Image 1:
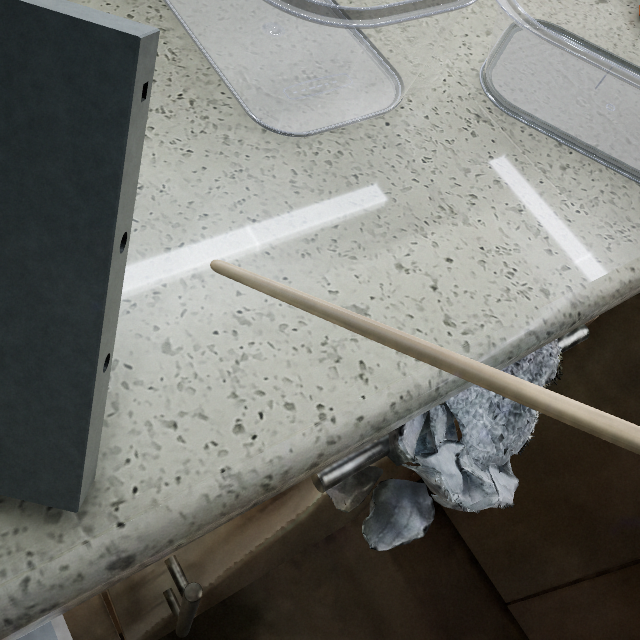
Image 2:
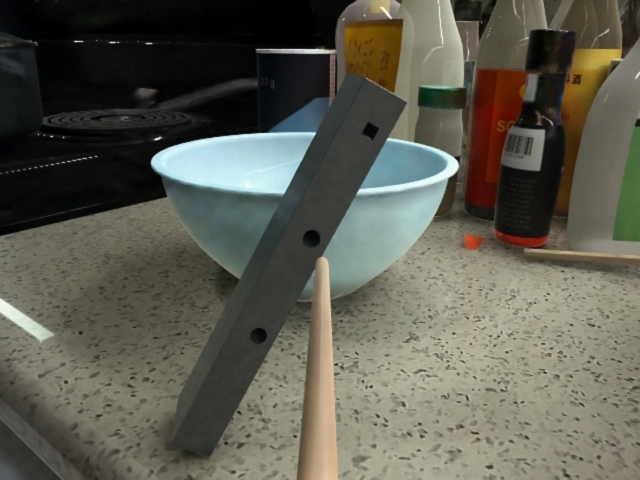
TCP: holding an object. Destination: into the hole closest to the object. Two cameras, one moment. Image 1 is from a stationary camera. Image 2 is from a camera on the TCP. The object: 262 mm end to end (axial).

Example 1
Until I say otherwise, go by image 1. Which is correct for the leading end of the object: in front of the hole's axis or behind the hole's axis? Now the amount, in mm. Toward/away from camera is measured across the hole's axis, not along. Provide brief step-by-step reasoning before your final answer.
Image 1: leading end at [210, 263], hole at [123, 242]
Image 2: leading end at [322, 260], hole at [311, 238]
Let g be the gap along the axis, d the offset away from image 1's camera, and s the offset downward in image 1
s ≈ -0.9 mm
In image 1 it looks 22.8 mm out along the axis: 0.98 g + 0.22 d = 22.8
In image 2 it looks 7.1 mm out along the axis: 0.36 g + 0.9 d + 0.25 s = 7.1
Solving: g = 23.6 mm, d = -1.3 mm
=> 1.3 mm in front
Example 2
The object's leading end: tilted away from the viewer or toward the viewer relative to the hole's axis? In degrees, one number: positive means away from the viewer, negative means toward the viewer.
+5
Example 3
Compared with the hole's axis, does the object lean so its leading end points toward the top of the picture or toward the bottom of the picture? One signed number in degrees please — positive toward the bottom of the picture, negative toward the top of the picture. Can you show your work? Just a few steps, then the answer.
Leading end at [210, 263]
50 mm back along its center line: [384, 334]
If it were straight, that would be at [389, 312]
The difference has a component of 22.4 px toward the bottom of the picture
At about 3.71 px/mm, that's 22.4 / 3.71 = 6.0 mm
Its tail end leans asin(6.0 / 50) = 7° that way, so its leading end points toward the top of the picture
=> -7
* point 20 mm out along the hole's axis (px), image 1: [197, 262]
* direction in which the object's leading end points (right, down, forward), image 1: [-0.92, -0.38, 0.00]
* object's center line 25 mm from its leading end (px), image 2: [321, 297]
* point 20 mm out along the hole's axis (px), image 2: [320, 261]
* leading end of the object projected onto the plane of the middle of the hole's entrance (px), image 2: [311, 234]
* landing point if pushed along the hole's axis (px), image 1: [123, 239]
